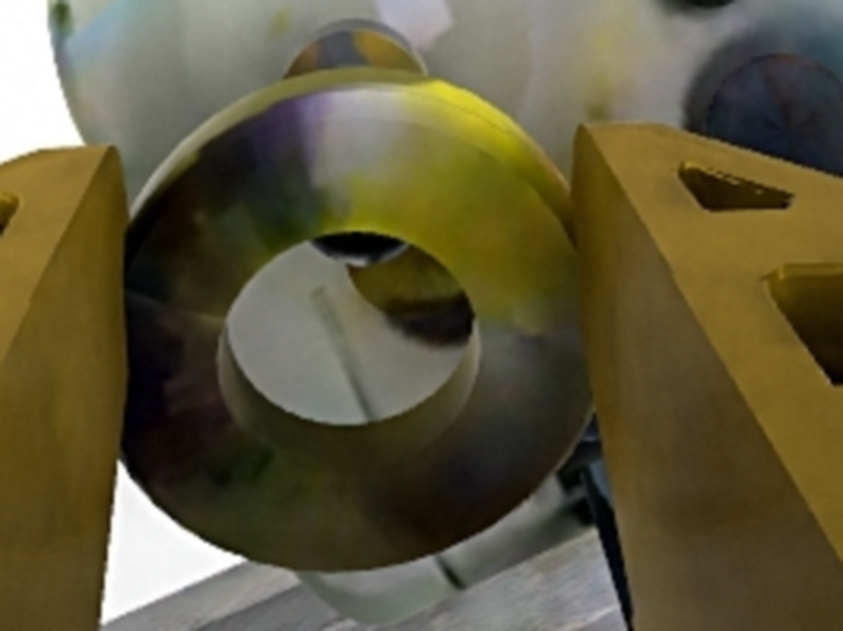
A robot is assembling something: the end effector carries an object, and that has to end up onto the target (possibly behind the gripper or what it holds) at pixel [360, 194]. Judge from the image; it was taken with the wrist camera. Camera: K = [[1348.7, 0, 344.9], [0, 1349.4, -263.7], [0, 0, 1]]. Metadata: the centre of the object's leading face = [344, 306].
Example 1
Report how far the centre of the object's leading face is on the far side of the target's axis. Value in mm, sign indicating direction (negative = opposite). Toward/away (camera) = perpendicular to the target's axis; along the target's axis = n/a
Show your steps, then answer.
Leading end at [344, 306], target at [360, 194]
Gap along the axis ≈ 8.7 mm
Pushed straight on, it lands at [345, 263]
Its miss has a component of 69.3 px further from the camera
Scale that way ≈ 12.96 px/mm
Offset = 69.3 / 12.96 = 5.3 mm
So: 5.3

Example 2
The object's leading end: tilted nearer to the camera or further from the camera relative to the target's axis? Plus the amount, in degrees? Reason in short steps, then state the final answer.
If it were straight, the object would be seen about 21° from end-on
It's seen about 32° from end-on
Its rear end leans 32 - 21 = 11° further from the camera, so its leading end points nearer to the camera
So: Nearer, 11°

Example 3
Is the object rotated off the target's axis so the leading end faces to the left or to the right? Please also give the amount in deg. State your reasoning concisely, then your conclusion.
Leading end at [344, 306]
10 mm back along its center line: [345, 396]
If it were straight, that would be at [343, 366]
The difference has a component of 1.9 px to the right
At about 15.56 px/mm, that's 1.9 / 15.56 = 0.1 mm
Its rear end leans asin(0.1 / 10) = 1° that way, so its leading end points to the left
So: Left, 1°

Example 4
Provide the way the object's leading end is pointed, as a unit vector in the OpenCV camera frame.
[-0.01, -0.16, 0.99]
